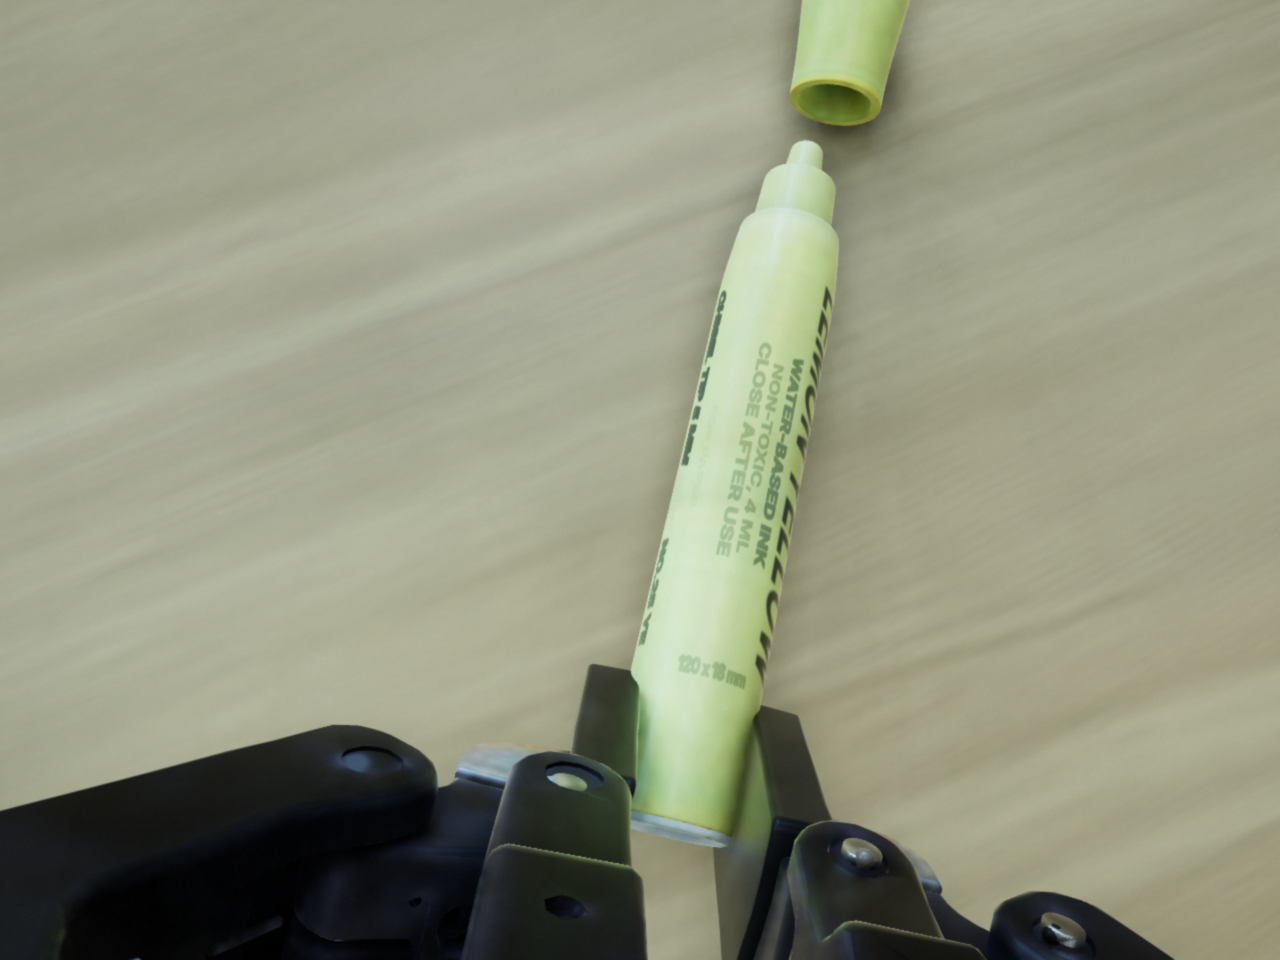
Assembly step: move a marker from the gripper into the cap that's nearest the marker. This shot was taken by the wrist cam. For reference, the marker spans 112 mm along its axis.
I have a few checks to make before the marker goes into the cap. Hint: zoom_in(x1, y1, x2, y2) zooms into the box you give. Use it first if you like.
zoom_in(660, 0, 1060, 400)
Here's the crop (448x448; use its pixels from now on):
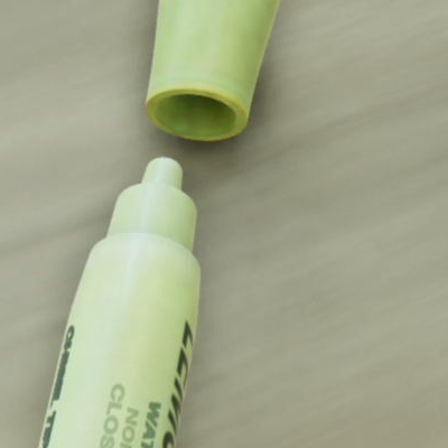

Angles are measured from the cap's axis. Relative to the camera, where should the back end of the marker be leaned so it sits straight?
Away from the camera

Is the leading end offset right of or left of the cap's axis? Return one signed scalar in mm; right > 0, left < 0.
-3.0

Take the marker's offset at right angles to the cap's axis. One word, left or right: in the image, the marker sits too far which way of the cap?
left

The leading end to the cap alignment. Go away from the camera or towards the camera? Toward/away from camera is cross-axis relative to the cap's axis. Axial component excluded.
Away

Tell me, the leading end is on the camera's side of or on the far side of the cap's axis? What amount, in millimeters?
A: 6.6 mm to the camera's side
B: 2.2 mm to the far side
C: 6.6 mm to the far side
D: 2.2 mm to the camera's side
A
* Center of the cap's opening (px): (195, 116)
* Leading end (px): (167, 158)
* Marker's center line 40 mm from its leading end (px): (118, 393)
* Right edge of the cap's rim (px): (237, 122)
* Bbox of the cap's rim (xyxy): [154, 94, 237, 136]
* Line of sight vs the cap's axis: 62°
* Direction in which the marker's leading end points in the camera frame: [0.22, -0.91, 0.36]
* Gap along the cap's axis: 10.7 mm
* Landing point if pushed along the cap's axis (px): (180, 91)
